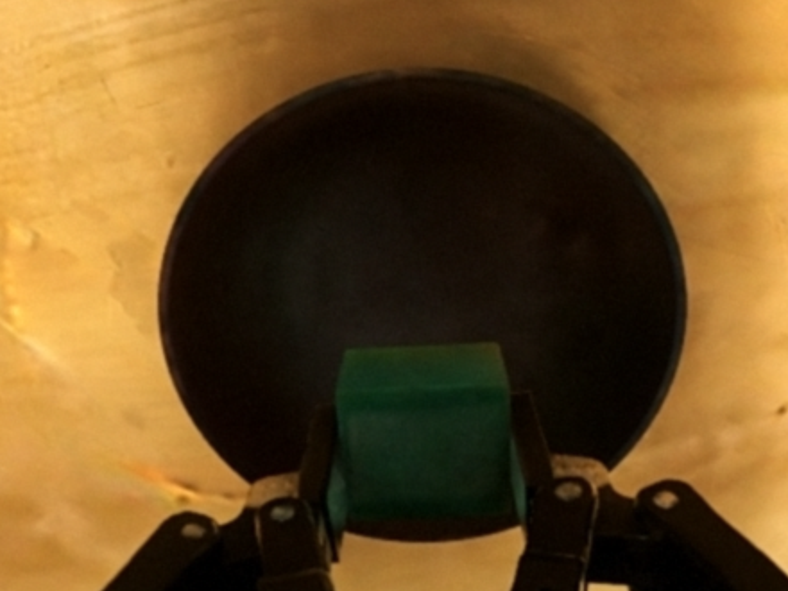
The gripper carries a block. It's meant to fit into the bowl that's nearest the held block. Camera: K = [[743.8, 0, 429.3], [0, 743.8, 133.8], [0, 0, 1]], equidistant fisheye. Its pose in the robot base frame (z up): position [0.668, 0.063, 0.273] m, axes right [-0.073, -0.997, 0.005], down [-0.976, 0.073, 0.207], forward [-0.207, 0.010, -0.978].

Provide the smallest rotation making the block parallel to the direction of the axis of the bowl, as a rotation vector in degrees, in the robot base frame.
[-1, -6, 0]
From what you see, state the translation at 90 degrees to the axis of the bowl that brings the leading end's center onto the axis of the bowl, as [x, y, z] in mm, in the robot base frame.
[0.9, 0.7, 0.0]
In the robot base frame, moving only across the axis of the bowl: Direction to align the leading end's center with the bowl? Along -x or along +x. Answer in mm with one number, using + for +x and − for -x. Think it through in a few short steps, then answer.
Move right ≈ -0.8 mm, along [-0.08, -1.00, 0.00]
Move to the far side ≈ -0.8 mm, along [-1.00, 0.08, 0.00]
x: -0.8 × -0.08 + -0.8 × -1.0 = 0.9 mm
So: 0.9
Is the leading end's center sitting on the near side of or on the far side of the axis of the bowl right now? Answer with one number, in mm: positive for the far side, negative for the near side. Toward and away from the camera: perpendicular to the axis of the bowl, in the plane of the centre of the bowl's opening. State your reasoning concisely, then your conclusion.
Leading end at (424,408), bowl at (422,343)
Gap along the axis ≈ 35.5 mm
Pushed straight in, it lands at (425,345)
Its miss has a component of 2.3 px to the far side
Scale that way ≈ 2.84 px/mm
Offset = 2.3 / 2.84 = 0.8 mm
So: 0.8
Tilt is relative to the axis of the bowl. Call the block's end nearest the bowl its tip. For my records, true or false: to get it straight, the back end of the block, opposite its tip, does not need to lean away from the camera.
False
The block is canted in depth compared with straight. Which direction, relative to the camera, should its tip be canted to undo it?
Toward the camera
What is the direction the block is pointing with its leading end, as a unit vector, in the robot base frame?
[-0.11, 0.02, -0.99]
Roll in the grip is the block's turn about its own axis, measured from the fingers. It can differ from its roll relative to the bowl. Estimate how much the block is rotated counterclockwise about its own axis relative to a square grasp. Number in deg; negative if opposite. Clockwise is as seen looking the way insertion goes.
-2
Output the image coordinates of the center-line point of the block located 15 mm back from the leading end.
(425,435)
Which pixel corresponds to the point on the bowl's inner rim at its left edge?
(168,334)
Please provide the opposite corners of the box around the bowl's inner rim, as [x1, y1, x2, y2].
[167, 80, 677, 536]
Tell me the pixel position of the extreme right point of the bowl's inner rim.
(677,337)
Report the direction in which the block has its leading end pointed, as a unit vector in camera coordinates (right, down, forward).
[-0.02, -0.10, 1.00]
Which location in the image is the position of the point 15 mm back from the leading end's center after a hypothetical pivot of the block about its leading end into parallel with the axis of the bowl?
(424,440)
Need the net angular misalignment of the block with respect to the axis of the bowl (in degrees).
6
